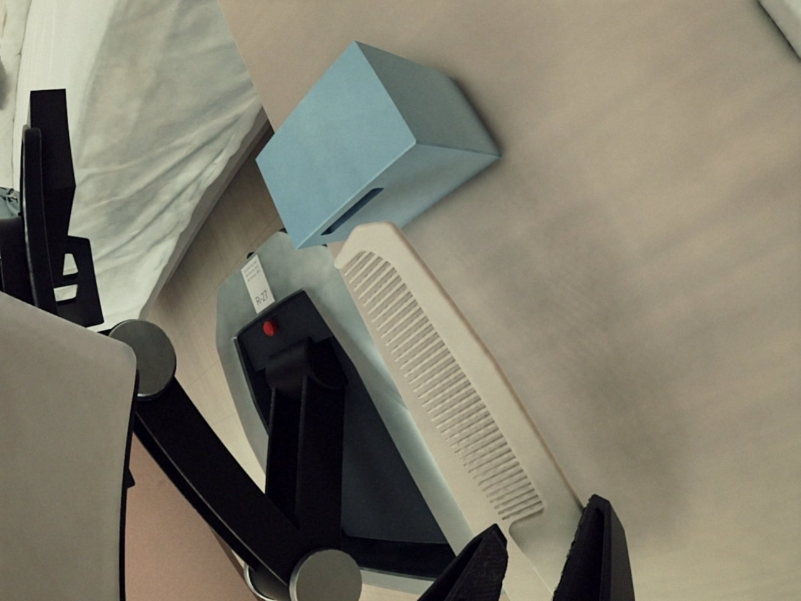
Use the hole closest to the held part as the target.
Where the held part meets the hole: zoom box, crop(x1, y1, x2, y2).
crop(210, 100, 590, 480)
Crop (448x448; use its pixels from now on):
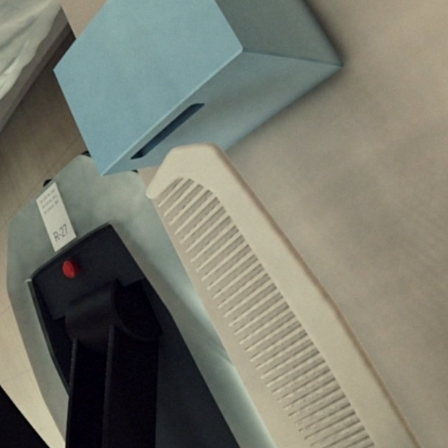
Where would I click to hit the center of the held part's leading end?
(172, 150)
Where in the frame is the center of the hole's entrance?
(165, 132)
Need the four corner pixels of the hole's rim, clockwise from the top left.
(128, 160), (192, 103), (206, 103), (142, 157)
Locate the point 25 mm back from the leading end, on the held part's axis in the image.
(228, 241)
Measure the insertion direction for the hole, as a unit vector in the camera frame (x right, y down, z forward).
[-0.45, -0.89, 0.07]
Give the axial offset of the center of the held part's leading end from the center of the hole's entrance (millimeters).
5.8
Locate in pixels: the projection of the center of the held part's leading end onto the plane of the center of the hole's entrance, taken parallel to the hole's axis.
(161, 129)
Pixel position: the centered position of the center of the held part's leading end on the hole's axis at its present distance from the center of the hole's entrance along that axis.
(175, 153)
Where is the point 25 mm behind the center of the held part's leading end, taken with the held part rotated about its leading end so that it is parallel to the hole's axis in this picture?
(220, 246)
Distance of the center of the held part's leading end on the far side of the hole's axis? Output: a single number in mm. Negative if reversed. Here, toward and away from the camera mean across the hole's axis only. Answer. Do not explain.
-3.7
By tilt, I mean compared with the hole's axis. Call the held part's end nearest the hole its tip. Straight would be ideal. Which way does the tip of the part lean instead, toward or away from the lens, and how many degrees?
Toward the lens, 3°
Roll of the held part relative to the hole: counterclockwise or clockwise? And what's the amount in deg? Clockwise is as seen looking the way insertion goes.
9° clockwise
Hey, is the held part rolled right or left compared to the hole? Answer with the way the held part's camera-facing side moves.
right
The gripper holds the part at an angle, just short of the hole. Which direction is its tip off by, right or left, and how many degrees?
Left, 5 degrees
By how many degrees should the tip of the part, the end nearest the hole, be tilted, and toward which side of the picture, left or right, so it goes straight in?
5° to the right
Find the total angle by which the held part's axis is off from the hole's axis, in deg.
6
